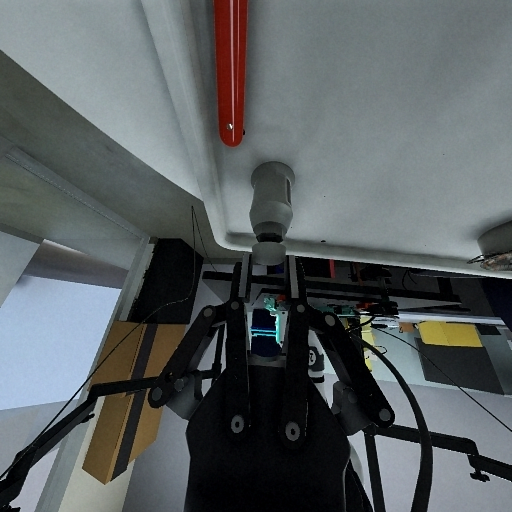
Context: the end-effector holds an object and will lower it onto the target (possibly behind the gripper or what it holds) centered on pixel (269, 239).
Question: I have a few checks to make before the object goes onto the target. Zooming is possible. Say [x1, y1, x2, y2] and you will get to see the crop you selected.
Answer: [220, 200, 320, 300]
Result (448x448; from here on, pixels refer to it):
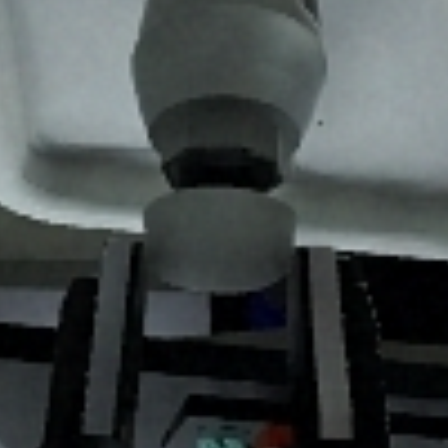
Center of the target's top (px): x=222, y=175
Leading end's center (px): x=219, y=222
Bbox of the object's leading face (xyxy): [141, 186, 297, 251]
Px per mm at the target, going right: 5.2
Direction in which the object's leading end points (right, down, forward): [0.06, -0.92, 0.38]
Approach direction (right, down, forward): [0.08, -0.92, 0.38]
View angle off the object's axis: 65 degrees
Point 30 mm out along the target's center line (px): x=214, y=325
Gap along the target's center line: 9 mm
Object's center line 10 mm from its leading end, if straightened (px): x=216, y=271
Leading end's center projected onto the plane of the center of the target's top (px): x=221, y=183
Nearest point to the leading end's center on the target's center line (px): x=220, y=215
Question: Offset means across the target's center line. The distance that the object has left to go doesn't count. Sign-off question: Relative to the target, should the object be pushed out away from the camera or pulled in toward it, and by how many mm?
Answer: In toward the camera, 3 mm
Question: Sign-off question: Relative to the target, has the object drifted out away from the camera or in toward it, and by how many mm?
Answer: Out away from the camera, 3 mm
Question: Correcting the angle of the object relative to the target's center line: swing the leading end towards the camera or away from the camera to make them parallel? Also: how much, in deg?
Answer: 0 degrees
